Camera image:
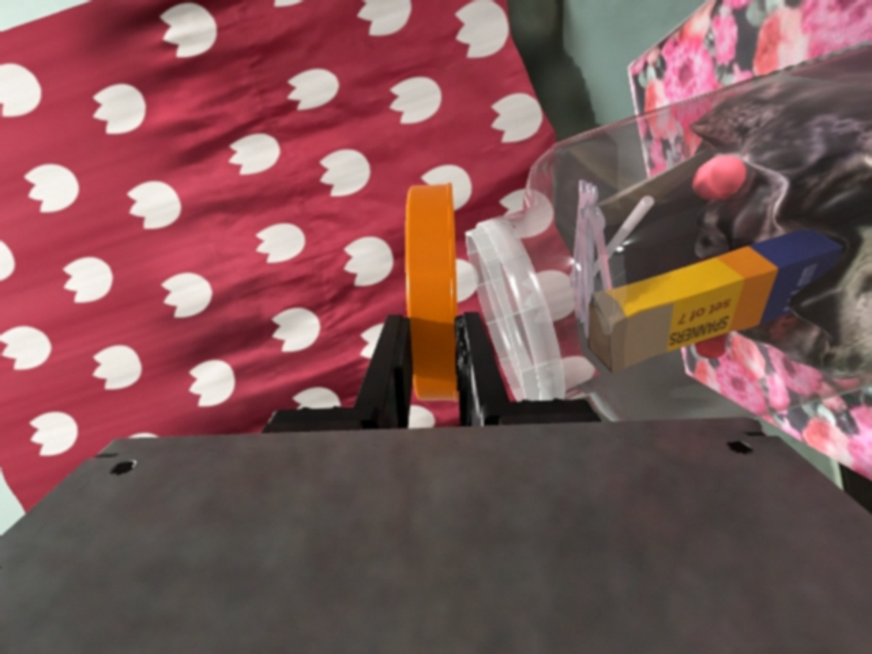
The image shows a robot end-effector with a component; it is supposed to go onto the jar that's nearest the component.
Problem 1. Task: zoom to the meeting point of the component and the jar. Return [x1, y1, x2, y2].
[220, 0, 740, 520]
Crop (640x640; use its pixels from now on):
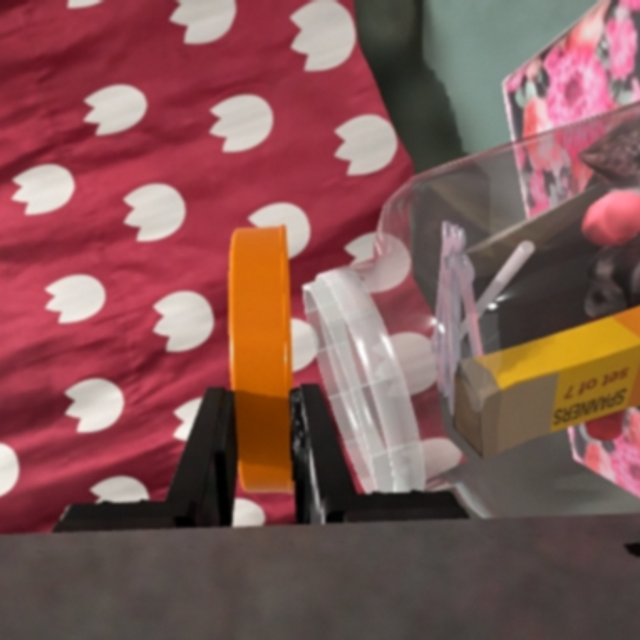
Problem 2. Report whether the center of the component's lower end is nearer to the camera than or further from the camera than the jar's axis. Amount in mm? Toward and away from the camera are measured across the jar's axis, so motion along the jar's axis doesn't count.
Can't tell exactly from this view: somewhere between 30.0 mm nearer and 1.0 mm nearer. I'd look again from closer, or from another side.
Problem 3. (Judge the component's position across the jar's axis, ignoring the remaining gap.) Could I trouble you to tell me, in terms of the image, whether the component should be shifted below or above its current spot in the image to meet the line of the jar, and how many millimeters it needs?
Below, 21.0 mm
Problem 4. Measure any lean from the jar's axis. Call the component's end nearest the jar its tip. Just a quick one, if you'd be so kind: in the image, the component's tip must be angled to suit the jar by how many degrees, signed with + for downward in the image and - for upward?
-16°
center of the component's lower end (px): (288, 361)
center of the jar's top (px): (337, 395)
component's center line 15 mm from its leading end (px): (254, 362)
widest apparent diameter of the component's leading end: 268 px
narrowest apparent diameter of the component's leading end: 6 px
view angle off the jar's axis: 84°
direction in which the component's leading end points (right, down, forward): [1.00, -0.03, -0.02]
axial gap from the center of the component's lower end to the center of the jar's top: 17.0 mm
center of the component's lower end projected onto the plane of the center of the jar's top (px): (325, 349)
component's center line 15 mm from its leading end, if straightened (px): (256, 371)
